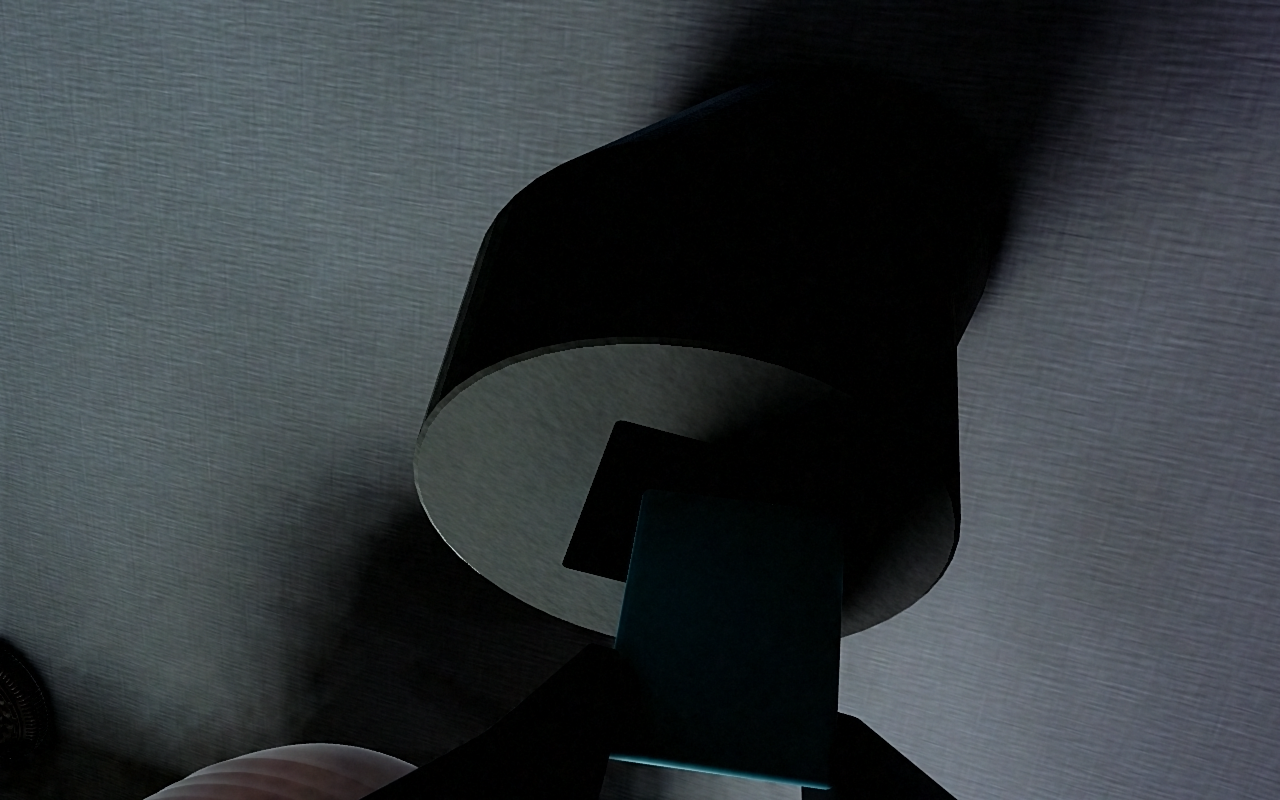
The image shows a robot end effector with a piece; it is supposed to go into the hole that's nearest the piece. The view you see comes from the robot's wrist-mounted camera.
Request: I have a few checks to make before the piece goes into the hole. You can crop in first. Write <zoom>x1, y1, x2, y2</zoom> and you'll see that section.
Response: <zoom>330, 210, 920, 800</zoom>
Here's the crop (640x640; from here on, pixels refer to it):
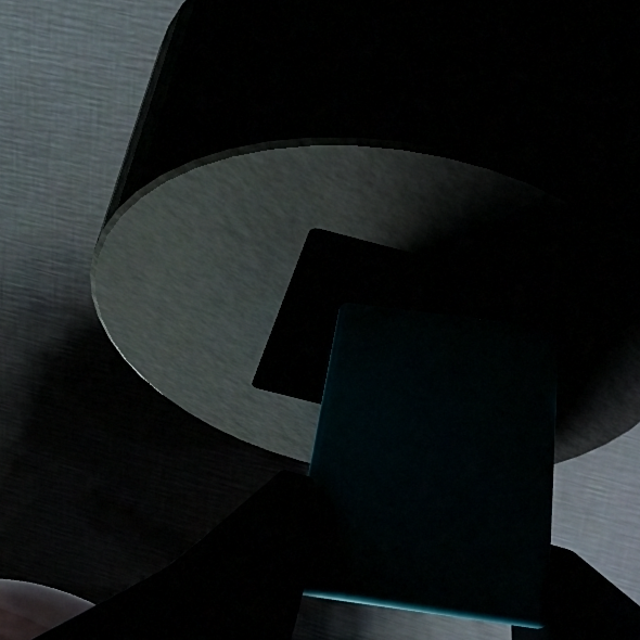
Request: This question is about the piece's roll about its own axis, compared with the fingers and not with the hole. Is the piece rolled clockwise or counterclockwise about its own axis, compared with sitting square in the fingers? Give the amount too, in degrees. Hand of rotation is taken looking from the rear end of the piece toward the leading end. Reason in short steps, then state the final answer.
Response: Across its leading end, its midline runs from x=338, y=387 to x=540, y=413
Square in the fingers, that would run from x=341, y=373 to x=534, y=427
So it's rolled about 14° counterclockwise
Answer: 14 deg counterclockwise
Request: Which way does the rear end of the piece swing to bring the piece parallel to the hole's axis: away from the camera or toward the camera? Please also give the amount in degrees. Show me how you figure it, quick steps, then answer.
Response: Leading end at x=438, y=400
30 mm back along its center line: x=416, y=599
If it were straight, that would be at x=416, y=605
The difference has a component of 5.6 px toward the camera
At about 3.17 px/mm, that's 5.6 / 3.17 = 1.8 mm
Its rear end leans asin(1.8 / 30) = 3° that way, so its leading end points away from the camera
Answer: 3 deg away
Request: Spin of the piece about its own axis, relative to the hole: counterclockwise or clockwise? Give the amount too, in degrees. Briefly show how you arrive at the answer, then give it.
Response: Across its leading end, its midline runs from x=338, y=387 to x=540, y=413
Matched to the hole, that would run from x=341, y=374 to x=534, y=426
So it's rolled about 13° counterclockwise
Answer: 13 deg counterclockwise
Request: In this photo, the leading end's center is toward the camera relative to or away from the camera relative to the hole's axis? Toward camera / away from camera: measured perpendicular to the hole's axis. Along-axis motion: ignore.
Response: Away
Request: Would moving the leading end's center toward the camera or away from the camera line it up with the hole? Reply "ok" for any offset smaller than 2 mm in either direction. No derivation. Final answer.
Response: Toward
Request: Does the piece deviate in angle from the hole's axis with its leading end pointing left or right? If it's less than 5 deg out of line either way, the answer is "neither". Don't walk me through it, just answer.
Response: neither
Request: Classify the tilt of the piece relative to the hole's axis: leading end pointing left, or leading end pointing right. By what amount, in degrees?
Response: 0 deg
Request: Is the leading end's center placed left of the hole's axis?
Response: No
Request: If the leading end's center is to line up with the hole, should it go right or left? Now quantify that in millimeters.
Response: 9.3 mm left
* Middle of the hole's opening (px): x=379, y=339
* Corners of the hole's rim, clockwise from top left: x=311, y=226, x=531, y=284, x=435, y=432, x=250, y=386
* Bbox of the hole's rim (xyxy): [250, 226, 531, 432]
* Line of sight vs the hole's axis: 57 deg
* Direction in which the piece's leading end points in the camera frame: [0.15, -0.73, 0.67]
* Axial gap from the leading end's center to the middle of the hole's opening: 4.3 mm
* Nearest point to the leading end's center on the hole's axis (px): x=375, y=366
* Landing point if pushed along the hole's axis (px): x=441, y=374
